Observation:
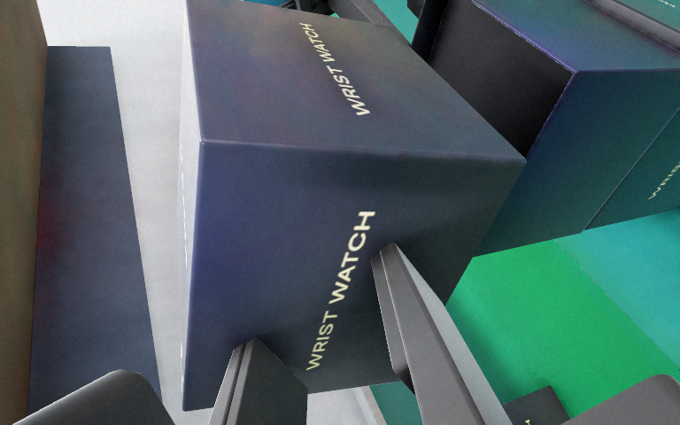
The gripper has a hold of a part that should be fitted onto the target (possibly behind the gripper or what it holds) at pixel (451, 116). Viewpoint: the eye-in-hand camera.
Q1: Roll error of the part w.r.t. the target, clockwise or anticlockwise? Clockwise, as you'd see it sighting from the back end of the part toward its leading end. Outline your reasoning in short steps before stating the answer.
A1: Across its leading end, its midline runs from [362, 283] to [442, 76]
Matched to the target, that would run from [359, 277] to [447, 82]
So it's rolled about 4° anticlockwise
So: Anticlockwise

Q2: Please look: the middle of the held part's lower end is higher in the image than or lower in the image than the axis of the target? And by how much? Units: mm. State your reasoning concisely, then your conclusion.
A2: Leading end at [395, 197], target at [451, 116]
Gap along the axis ≈ 42.0 mm
Pushed straight on, it lands at [485, 184]
Its miss has a component of 71.2 px toward the bottom of the picture
Scale that way ≈ 2.43 px/mm
Offset = 71.2 / 2.43 = 29.3 mm
So: 29.3 mm lower

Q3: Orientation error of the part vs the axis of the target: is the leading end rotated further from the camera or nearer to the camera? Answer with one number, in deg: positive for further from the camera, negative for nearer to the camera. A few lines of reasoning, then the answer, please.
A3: If it were straight, the part would be seen about 59° from end-on
It's seen about 62° from end-on
Its back end leans 62 - 59 = 3° further from the camera, so its leading end points nearer to the camera
So: -3

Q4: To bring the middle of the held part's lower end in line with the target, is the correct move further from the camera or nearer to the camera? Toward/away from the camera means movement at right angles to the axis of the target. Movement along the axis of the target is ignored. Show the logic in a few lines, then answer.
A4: Leading end at [395, 197], target at [451, 116]
Gap along the axis ≈ 42.0 mm
Pushed straight on, it lands at [485, 184]
Its miss has a component of 29.3 px nearer to the camera
Scale that way ≈ 1.62 px/mm
Offset = 29.3 / 1.62 = 18.1 mm
So: Further

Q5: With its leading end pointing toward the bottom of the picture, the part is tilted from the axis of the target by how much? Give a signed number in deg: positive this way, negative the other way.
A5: 8

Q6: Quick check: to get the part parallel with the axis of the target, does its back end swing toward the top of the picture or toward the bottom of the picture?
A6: Down

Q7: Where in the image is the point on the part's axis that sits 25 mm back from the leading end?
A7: [330, 195]

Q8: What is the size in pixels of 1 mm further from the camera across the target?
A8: 1.5

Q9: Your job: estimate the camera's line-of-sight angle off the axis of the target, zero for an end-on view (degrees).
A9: 52
